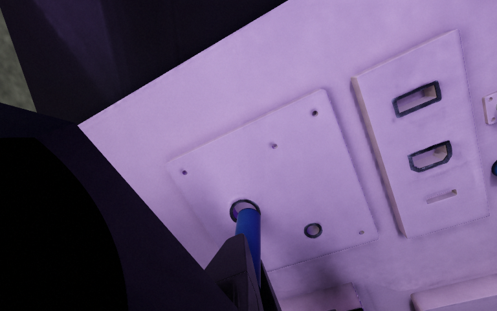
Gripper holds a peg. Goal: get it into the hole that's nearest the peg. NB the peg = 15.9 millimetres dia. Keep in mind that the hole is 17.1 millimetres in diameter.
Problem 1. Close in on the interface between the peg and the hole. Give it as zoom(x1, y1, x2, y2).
zoom(210, 170, 310, 270)
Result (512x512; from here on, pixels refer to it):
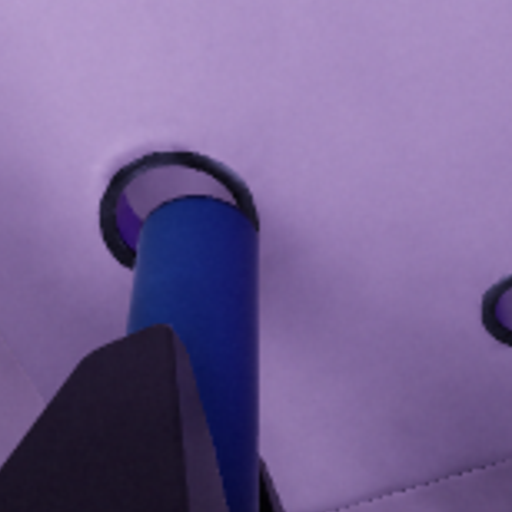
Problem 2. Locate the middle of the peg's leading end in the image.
(199, 239)
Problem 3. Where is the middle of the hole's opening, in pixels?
(177, 220)
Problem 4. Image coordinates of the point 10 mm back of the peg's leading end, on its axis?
(195, 295)
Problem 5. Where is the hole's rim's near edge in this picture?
(184, 166)
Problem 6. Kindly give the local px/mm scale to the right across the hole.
7.4
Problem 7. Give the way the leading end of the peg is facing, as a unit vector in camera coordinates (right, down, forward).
[0.05, -0.44, 0.90]
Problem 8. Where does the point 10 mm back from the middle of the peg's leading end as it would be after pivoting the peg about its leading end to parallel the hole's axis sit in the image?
(192, 288)
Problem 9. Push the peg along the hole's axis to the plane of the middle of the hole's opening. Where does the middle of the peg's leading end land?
(201, 223)
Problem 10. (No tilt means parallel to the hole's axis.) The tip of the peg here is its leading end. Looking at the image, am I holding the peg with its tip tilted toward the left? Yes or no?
Yes
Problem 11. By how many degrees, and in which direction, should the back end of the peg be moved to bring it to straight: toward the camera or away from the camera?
6°, toward the camera
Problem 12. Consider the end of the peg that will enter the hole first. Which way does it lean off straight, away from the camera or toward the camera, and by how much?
Toward the camera, 6°
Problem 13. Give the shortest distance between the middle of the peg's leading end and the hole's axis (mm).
3.3 mm
